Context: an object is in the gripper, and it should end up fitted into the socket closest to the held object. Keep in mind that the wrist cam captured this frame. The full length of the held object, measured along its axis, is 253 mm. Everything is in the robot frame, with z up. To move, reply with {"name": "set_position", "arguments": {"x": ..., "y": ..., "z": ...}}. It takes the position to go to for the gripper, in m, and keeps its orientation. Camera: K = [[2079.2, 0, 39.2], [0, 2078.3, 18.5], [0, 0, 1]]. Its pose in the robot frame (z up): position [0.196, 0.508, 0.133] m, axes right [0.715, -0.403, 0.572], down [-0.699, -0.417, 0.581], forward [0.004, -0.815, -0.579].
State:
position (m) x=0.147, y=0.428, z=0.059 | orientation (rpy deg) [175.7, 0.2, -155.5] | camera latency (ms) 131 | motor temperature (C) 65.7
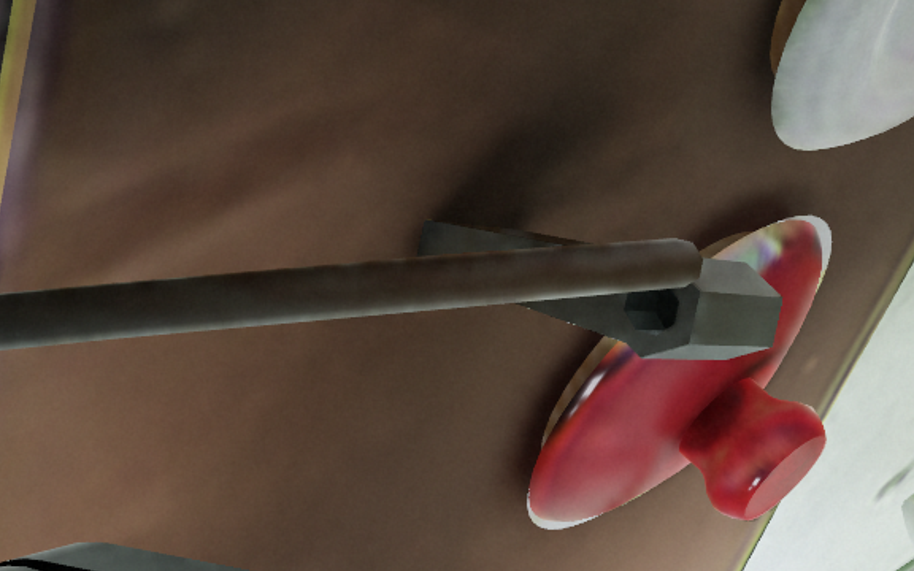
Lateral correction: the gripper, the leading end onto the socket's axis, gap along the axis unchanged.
{"name": "set_position", "arguments": {"x": 0.140, "y": 0.425, "z": 0.059}}
